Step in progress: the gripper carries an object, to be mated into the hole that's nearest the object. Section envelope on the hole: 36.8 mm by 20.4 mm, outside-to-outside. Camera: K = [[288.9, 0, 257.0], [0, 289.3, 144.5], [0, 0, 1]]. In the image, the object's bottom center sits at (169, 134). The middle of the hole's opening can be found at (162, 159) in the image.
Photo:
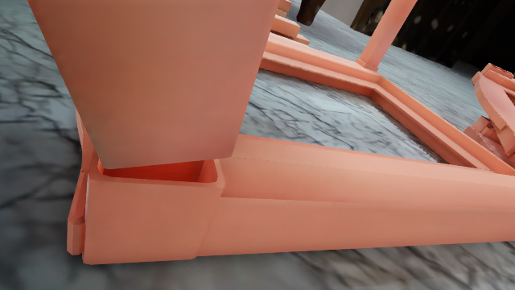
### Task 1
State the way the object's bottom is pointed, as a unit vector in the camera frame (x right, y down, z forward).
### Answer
[-0.23, 0.53, 0.82]
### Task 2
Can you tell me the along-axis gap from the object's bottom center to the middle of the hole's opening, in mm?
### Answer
12.6
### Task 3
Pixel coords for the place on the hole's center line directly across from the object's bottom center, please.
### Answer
(169, 128)
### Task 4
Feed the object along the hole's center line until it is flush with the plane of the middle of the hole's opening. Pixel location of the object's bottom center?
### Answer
(161, 165)
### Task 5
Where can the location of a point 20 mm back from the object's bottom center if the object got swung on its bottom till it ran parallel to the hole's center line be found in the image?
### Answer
(183, 73)
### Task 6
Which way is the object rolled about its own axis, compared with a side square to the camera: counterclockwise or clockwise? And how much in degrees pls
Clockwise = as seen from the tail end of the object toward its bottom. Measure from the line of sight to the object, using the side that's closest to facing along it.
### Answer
2.6° counterclockwise
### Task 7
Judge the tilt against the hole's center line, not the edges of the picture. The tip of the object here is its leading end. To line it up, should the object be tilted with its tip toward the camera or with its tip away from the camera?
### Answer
Tilt it 23.3° with its tip toward the camera.
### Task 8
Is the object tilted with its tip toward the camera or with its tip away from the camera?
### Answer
It's tilted 23.3° with its tip away from the camera.
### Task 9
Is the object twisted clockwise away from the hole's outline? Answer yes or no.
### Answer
No
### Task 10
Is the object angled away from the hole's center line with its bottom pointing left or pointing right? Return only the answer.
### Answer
right
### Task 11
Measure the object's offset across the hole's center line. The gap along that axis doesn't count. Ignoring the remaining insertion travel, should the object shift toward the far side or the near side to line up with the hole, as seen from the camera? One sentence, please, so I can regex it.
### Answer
It should shift toward the far side.
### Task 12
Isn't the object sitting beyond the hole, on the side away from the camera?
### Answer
No
